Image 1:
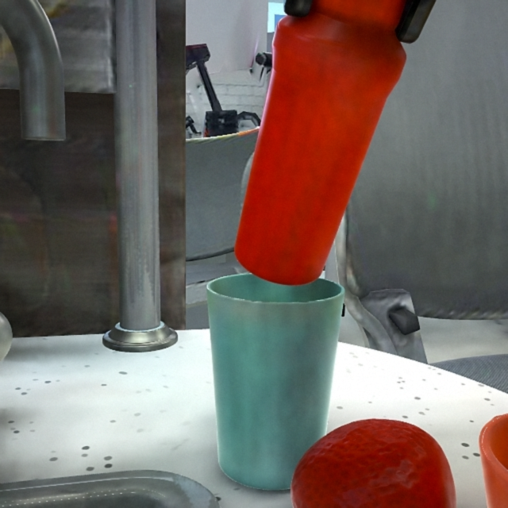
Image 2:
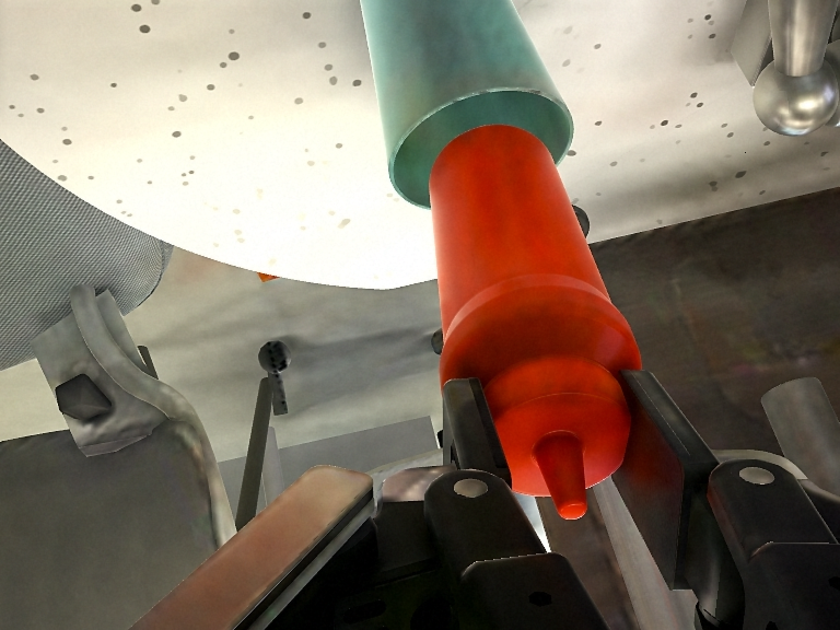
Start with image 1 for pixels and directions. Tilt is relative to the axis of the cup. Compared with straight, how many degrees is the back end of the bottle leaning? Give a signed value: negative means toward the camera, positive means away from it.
-20°

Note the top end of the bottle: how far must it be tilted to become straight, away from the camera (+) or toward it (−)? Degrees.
20°

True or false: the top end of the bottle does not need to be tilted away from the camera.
False

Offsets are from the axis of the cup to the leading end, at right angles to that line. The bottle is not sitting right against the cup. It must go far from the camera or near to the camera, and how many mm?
Far from the camera, by 2.1 mm.

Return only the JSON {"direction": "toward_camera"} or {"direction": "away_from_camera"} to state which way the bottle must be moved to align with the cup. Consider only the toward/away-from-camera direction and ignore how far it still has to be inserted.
{"direction": "away_from_camera"}

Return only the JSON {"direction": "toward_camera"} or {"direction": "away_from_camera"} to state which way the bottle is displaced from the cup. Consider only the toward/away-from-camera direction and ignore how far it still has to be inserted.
{"direction": "toward_camera"}

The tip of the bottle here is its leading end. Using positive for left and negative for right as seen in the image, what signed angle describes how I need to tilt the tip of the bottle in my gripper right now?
-13°

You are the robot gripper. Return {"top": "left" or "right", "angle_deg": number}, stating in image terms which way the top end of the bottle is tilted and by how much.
{"top": "right", "angle_deg": 13}
